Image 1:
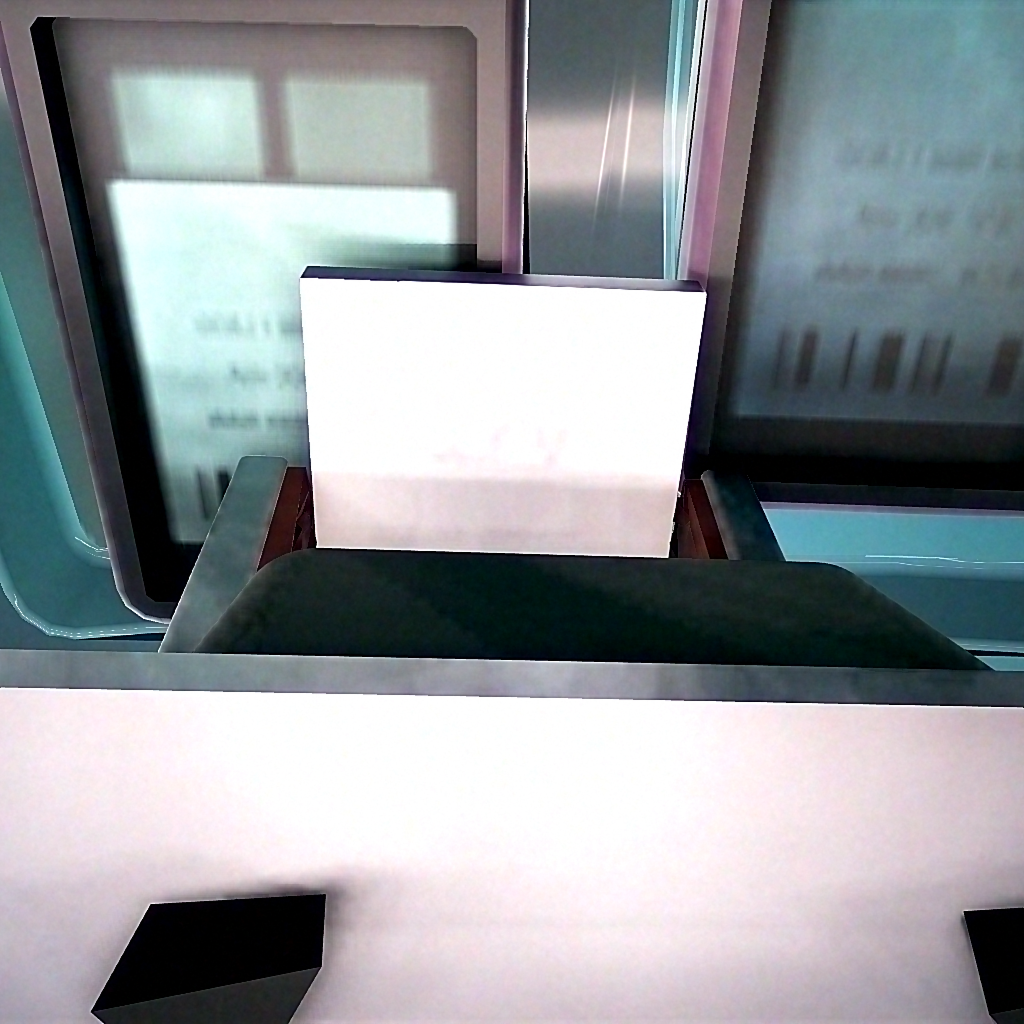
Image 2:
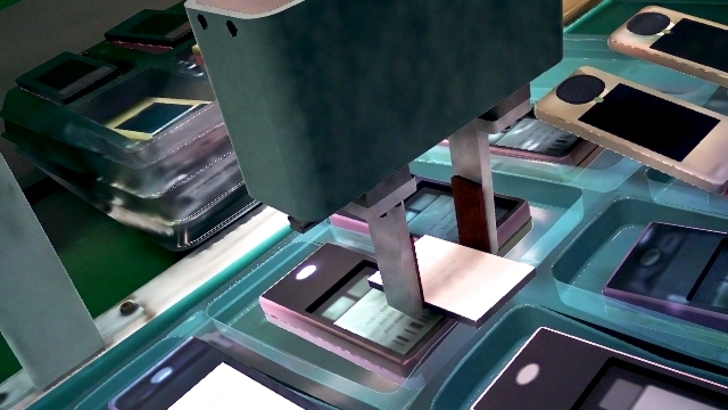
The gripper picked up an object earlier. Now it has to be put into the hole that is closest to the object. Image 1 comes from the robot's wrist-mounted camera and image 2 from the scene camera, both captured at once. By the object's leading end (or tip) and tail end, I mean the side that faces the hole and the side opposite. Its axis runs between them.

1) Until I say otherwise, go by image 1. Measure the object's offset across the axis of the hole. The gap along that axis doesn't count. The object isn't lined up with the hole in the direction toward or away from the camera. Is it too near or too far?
Too far
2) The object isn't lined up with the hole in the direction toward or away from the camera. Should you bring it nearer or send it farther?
Nearer
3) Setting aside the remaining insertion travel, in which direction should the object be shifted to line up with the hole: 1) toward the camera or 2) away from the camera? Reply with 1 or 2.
1
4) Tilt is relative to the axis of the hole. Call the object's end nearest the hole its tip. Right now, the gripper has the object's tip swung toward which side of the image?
Left
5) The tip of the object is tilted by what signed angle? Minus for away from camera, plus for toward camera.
-2°
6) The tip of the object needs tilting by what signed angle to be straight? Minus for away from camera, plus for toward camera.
+2°
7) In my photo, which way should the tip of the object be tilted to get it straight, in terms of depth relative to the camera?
Toward the camera
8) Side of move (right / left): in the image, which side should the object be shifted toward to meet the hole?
Left
